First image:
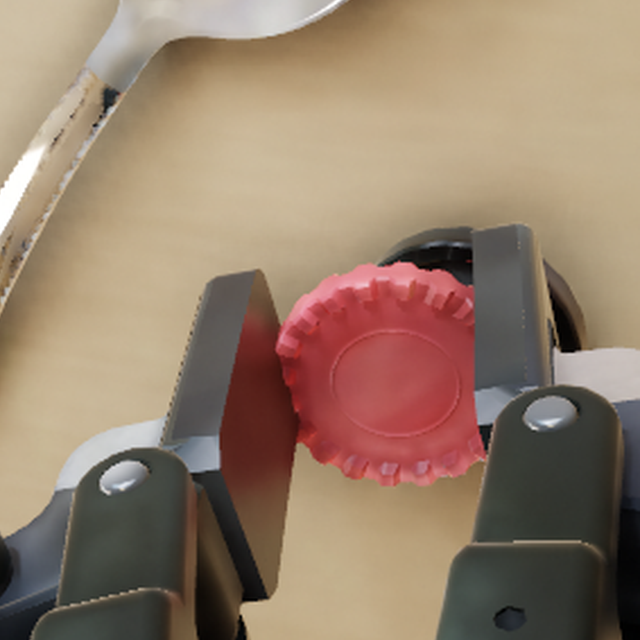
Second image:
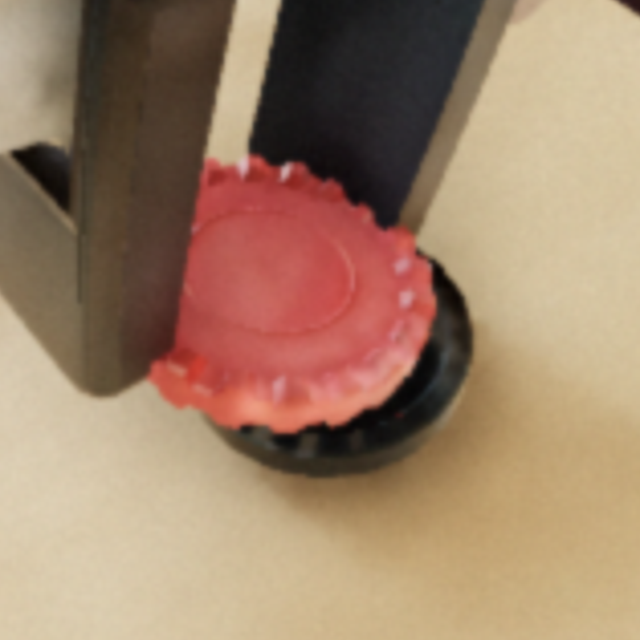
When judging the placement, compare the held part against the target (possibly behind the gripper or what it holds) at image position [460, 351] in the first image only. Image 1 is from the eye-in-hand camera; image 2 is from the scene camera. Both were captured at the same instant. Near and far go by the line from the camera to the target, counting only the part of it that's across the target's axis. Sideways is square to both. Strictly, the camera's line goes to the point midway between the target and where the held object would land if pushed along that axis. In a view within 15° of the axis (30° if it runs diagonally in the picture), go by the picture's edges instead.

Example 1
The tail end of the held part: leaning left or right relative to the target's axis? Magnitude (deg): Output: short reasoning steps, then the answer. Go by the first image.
Leading end at (396, 366)
10 mm back along its center line: (392, 412)
If it were straight, that would be at (374, 407)
The difference has a component of 18.7 px right
At about 8.16 px/mm, that's 18.7 / 8.16 = 2.3 mm
Its tail end leans asin(2.3 / 10) = 13° that way, so its leading end points left
Answer: Right, 13°
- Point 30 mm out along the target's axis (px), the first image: (397, 482)
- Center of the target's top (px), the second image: (326, 322)
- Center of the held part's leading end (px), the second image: (262, 296)
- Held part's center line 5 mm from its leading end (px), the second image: (270, 259)
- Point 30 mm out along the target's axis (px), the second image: (326, 87)
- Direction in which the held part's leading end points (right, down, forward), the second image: [-0.22, 0.58, 0.79]
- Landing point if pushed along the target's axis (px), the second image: (267, 341)
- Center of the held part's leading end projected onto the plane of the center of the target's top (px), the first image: (412, 337)

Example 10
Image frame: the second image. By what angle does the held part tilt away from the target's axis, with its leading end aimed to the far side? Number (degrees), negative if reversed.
-4

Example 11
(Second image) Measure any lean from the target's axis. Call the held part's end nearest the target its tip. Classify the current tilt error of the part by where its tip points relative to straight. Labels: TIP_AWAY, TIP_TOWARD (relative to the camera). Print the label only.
TIP_TOWARD
